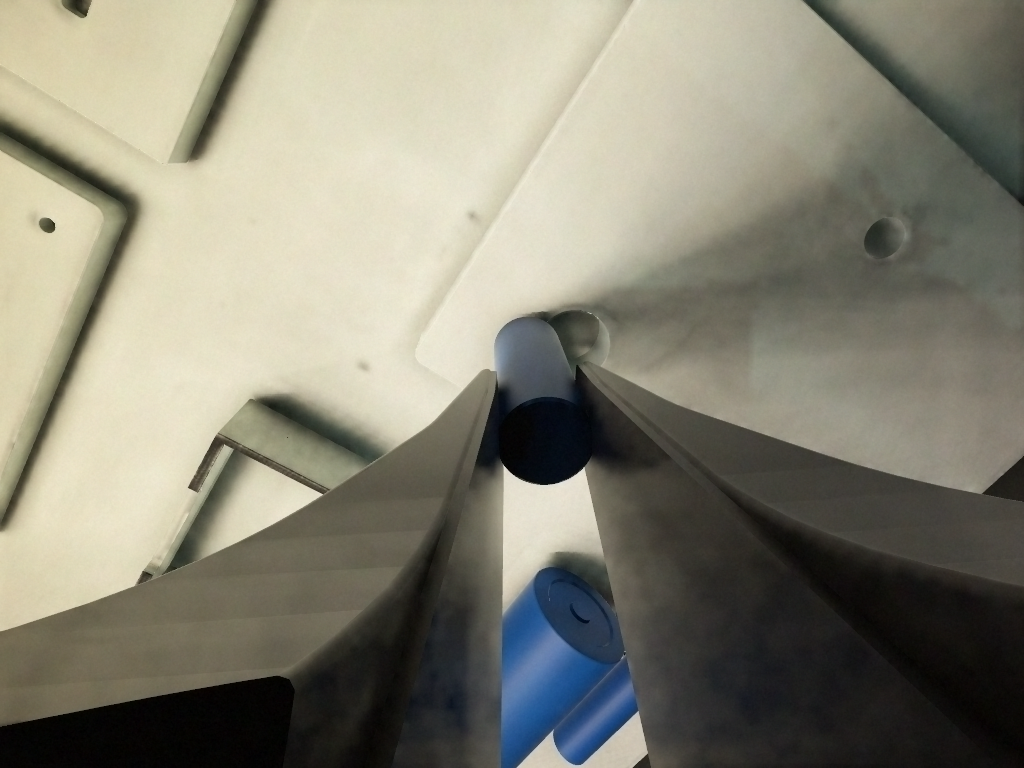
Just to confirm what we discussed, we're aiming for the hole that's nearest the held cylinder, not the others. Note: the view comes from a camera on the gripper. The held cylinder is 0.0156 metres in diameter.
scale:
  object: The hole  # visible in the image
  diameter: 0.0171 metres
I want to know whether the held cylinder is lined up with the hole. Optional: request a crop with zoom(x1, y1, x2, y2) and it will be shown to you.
zoom(380, 260, 620, 500)
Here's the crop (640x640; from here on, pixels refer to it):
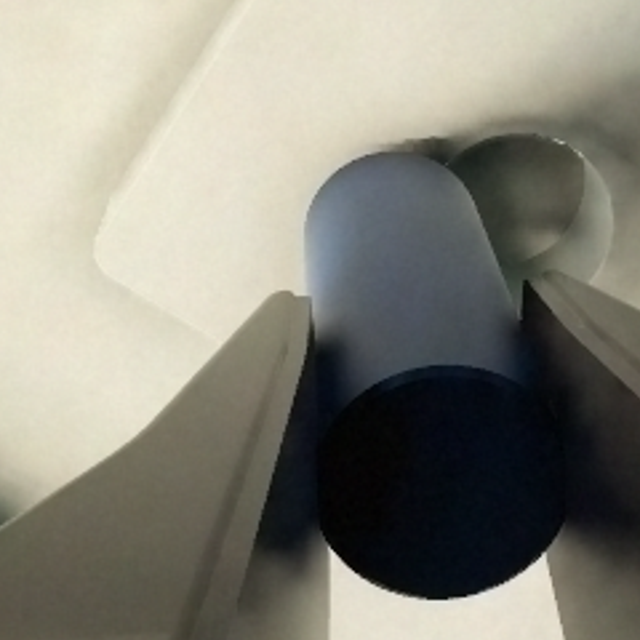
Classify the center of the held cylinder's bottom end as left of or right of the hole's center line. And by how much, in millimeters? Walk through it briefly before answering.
Leading end at x=391, y=235, hole at x=515, y=228
Gap along the axis ≈ 1.0 mm
Pushed straight in, it lands at x=391, y=231
Its miss has a component of 120.4 px left
Scale that way ≈ 11.25 px/mm
Offset = 120.4 / 11.25 = 10.7 mm
=> 10.7 mm left
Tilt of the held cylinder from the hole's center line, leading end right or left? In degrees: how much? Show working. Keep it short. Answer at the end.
Leading end at x=391, y=235
30 mm back along its center line: x=418, y=365
If it were straight, that would be at x=415, y=373
The difference has a component of 4.9 px right
At about 14.18 px/mm, that's 4.9 / 14.18 = 0.3 mm
Its back end leans asin(0.3 / 30) = 1° that way, so its leading end points left
=> 1 degree left
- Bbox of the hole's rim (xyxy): [419, 135, 611, 317]
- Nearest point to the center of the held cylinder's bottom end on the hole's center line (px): x=517, y=232
